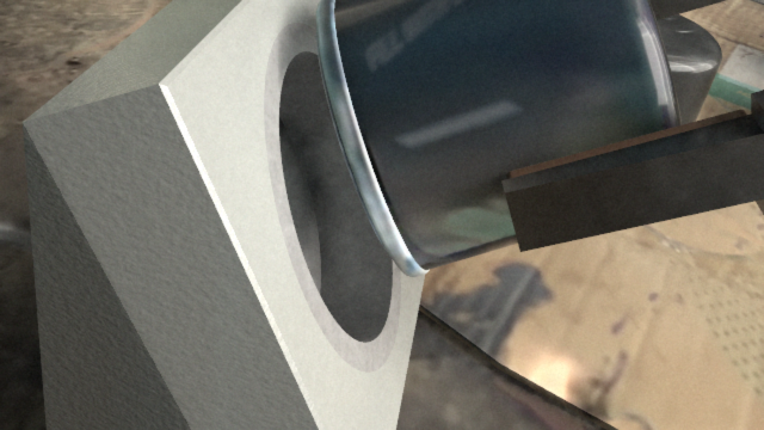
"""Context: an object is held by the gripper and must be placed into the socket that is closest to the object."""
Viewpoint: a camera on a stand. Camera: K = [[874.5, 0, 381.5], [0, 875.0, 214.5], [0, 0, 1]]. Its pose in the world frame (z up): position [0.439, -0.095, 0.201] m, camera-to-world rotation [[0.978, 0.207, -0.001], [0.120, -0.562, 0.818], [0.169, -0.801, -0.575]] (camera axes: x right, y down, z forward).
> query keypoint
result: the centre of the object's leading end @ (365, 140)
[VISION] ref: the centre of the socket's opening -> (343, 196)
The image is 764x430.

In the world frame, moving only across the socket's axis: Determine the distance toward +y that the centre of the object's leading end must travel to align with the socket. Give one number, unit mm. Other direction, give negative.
-8.4

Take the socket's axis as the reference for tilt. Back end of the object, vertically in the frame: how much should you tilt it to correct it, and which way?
4°, down

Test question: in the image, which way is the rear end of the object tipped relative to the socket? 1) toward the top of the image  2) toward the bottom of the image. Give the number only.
1

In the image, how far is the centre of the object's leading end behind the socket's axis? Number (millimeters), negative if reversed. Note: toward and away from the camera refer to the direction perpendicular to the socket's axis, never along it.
3.4

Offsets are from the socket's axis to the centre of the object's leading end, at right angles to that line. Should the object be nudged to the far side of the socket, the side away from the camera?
No

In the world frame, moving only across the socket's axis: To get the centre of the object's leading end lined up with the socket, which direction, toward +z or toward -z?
-z

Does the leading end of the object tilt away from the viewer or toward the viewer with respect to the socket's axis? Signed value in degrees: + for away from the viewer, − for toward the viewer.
-6

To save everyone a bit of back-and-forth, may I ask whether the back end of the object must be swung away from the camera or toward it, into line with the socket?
Toward

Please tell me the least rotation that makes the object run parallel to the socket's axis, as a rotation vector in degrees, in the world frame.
[4, 1, -7]

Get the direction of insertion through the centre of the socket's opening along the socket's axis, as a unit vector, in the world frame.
[-0.88, 0.00, -0.48]
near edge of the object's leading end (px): (335, 141)
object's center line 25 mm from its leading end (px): (467, 107)
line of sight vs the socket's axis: 72°
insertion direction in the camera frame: [-0.94, 0.20, 0.28]
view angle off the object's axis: 80°
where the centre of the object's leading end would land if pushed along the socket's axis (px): (336, 147)
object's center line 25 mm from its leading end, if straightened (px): (468, 115)
